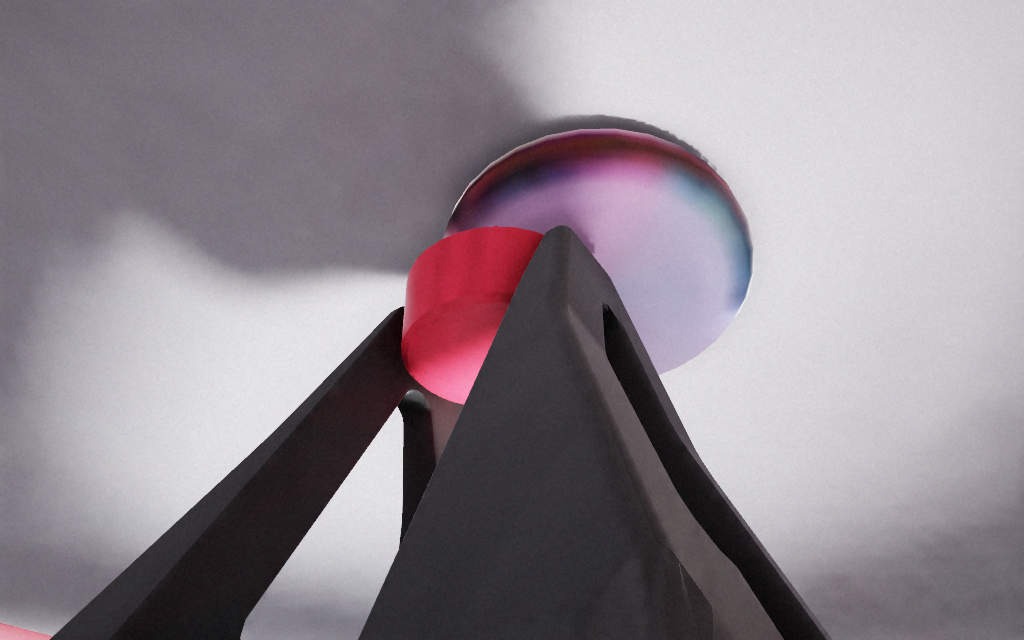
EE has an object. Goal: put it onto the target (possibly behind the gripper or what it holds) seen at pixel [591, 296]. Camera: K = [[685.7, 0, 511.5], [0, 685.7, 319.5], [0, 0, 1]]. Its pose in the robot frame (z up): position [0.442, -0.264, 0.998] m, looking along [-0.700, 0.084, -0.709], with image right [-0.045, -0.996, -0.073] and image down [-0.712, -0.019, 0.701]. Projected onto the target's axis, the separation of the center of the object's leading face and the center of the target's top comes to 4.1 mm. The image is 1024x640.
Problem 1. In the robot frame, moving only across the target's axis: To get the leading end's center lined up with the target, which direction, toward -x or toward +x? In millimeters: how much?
-x, 4.5 mm
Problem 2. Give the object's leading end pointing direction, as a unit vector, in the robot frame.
[0.12, 0.10, -0.99]
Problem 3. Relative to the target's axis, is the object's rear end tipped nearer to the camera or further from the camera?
further
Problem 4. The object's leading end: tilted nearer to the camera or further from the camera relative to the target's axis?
nearer
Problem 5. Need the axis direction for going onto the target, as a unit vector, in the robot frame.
[0.00, 0.00, -1.00]
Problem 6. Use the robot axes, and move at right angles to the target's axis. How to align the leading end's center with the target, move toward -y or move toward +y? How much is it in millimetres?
-y, 15.8 mm
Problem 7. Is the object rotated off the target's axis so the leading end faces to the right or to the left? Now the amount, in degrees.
left, 6 deg
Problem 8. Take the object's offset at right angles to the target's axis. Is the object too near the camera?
Yes
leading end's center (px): (497, 291)
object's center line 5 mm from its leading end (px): (497, 315)
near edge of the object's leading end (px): (496, 226)
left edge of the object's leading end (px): (406, 294)
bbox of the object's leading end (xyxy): [406, 226, 586, 345]
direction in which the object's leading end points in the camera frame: [-0.03, -0.78, 0.62]
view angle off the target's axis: 43 deg
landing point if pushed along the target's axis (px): (499, 275)
